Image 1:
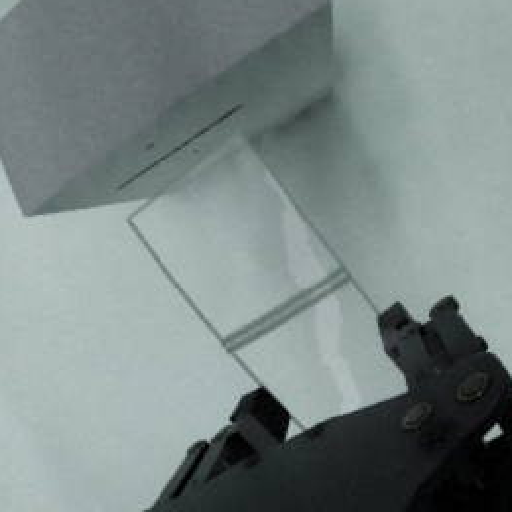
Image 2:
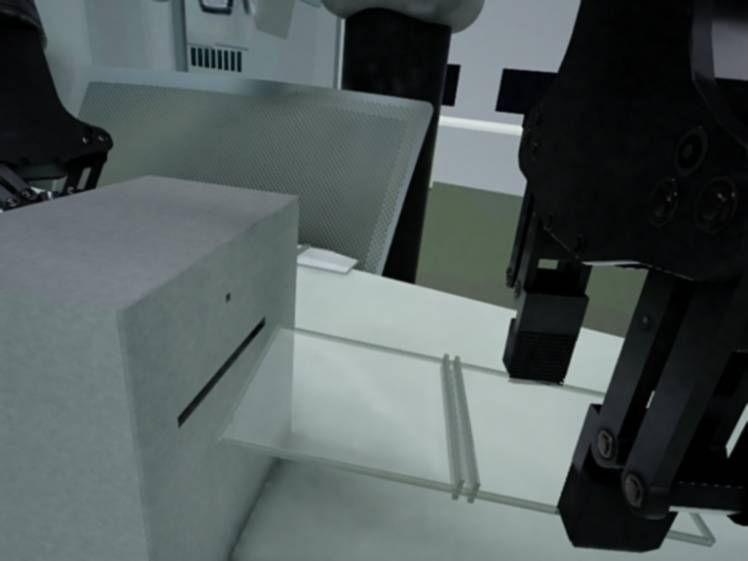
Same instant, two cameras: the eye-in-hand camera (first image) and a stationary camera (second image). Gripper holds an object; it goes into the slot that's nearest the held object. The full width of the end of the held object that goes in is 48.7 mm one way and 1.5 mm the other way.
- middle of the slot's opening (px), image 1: [176, 149]
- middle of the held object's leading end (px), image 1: [178, 176]
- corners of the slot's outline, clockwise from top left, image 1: [115, 189], [241, 104], [244, 105], [120, 189]
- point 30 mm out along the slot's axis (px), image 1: [225, 232]
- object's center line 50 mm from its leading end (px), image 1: [275, 302]
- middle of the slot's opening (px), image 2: [229, 362]
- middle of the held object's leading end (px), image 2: [251, 372]
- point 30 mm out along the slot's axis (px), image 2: [338, 381]
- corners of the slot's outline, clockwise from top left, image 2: [265, 315], [265, 324], [178, 429], [177, 417]
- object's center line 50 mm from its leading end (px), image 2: [439, 412]
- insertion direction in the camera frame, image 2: [-0.98, -0.15, 0.11]
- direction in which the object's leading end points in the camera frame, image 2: [-0.98, -0.21, -0.01]
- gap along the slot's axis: 7.7 mm
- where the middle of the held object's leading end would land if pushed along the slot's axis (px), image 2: [223, 367]
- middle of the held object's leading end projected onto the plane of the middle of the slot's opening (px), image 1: [167, 155]
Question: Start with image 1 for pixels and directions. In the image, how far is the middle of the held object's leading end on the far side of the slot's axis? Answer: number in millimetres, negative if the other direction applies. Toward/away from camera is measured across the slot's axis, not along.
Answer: 0.6
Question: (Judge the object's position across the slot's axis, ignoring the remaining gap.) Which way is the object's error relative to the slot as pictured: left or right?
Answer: Left
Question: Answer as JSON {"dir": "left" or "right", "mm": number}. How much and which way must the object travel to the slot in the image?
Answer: {"dir": "right", "mm": 3.6}
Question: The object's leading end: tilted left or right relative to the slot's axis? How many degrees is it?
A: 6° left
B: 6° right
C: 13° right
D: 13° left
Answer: A
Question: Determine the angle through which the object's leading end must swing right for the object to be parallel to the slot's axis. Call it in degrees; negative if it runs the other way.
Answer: 6
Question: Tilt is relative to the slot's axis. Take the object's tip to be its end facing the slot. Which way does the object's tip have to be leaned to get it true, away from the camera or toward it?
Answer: Away
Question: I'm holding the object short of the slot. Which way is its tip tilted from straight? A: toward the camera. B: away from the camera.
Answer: A
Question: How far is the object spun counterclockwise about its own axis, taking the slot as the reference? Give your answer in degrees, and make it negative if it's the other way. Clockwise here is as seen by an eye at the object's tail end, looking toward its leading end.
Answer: 2
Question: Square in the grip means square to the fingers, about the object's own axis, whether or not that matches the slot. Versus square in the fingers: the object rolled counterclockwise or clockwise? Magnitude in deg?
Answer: counterclockwise, 1°
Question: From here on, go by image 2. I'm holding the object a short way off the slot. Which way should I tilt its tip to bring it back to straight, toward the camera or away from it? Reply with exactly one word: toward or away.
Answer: away
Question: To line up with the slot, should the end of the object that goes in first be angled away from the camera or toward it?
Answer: away
